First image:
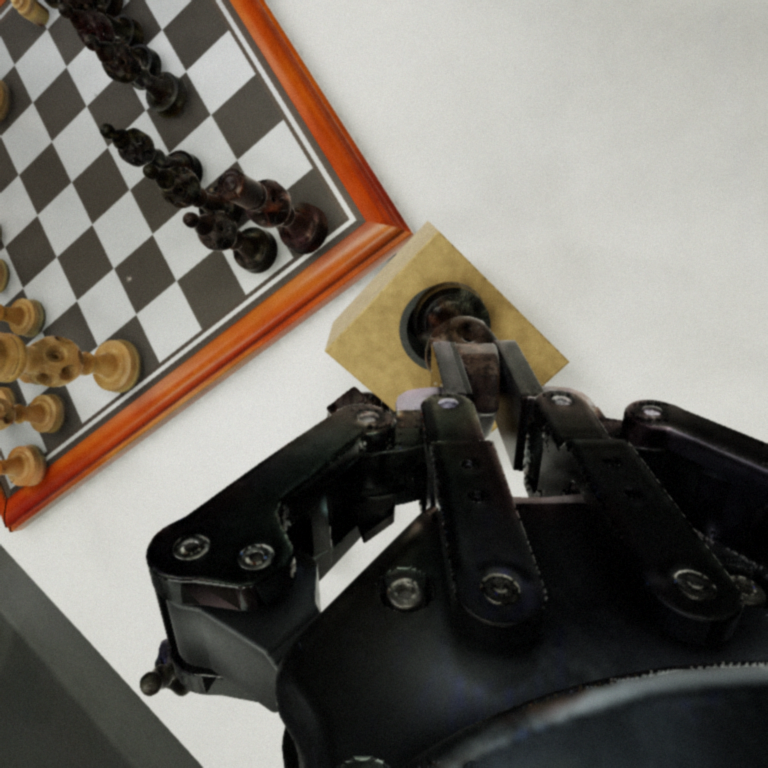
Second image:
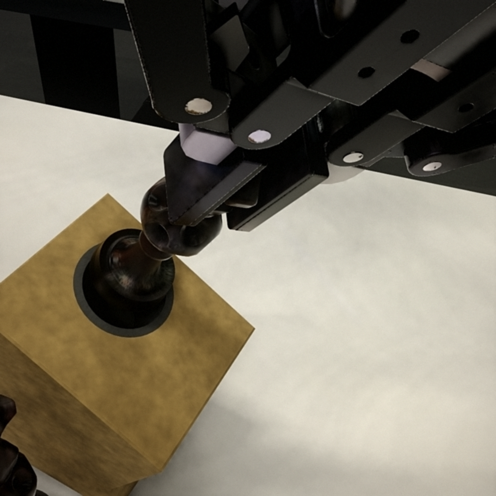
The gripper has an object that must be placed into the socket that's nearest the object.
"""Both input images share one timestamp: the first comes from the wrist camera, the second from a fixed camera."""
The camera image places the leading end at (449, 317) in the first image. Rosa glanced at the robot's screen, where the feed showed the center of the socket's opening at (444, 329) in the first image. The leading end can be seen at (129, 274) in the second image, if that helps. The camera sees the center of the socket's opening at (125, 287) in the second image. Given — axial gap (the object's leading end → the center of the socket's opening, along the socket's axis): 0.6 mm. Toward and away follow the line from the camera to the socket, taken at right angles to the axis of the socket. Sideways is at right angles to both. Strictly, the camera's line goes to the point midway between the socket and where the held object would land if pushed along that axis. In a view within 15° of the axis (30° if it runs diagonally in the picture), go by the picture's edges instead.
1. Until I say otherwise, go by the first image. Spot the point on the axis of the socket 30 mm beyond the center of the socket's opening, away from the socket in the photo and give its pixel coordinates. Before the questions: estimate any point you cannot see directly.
(454, 350)
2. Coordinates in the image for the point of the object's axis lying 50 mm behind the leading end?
(468, 355)
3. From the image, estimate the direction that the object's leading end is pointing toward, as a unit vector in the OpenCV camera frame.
[-0.02, -0.35, 0.94]
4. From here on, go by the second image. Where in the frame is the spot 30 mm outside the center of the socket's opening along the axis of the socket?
(158, 251)
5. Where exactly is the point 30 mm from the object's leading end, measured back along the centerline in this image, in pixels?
(163, 237)
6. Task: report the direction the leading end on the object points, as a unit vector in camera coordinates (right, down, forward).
[-0.52, 0.43, 0.73]
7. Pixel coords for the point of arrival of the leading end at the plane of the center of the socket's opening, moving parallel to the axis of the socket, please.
(128, 274)
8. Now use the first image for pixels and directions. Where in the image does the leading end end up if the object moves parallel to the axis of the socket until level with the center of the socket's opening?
(449, 317)
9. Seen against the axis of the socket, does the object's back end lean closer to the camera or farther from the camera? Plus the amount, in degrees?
farther, 0.4°
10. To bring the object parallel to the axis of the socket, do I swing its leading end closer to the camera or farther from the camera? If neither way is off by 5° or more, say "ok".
ok
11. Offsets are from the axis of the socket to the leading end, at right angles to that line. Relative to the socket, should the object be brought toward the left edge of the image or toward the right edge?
It should be brought toward the left edge.
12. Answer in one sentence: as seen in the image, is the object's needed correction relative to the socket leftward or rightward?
Its needed correction is leftward.
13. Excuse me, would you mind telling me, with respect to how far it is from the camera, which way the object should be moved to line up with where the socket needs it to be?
Farther from the camera
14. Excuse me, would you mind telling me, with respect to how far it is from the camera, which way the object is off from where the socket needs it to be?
Too near the camera
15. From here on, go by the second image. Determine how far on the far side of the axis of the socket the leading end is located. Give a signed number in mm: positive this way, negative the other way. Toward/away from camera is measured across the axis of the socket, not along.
4.8
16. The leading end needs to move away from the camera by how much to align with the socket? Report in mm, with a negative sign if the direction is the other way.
-4.8
